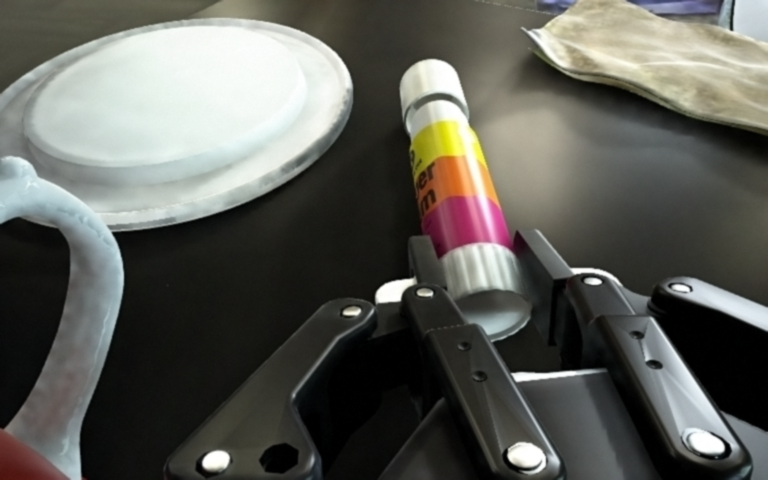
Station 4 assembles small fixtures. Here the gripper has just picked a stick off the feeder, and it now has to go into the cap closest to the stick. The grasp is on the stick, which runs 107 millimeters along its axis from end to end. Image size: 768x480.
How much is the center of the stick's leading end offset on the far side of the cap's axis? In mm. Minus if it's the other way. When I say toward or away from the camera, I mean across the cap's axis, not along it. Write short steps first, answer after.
Leading end at (437, 123), cap at (436, 119)
Gap along the axis ≈ 5.7 mm
Pushed straight in, it lands at (435, 116)
Its miss has a component of 3.8 px toward the camera
Scale that way ≈ 1.82 px/mm
Offset = 3.8 / 1.82 = 2.1 mm
Answer: -2.1

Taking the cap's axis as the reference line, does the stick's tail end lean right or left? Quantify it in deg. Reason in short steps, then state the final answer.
Leading end at (437, 123)
50 mm back along its center line: (455, 195)
If it were straight, that would be at (452, 197)
The difference has a component of 2.7 px right
At about 2.62 px/mm, that's 2.7 / 2.62 = 1.0 mm
Its tail end leans asin(1.0 / 50) = 1° that way, so its leading end points left
Answer: Right, 1°
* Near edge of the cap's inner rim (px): (430, 93)
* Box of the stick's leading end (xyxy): [411, 99, 463, 144]
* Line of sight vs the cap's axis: 35°
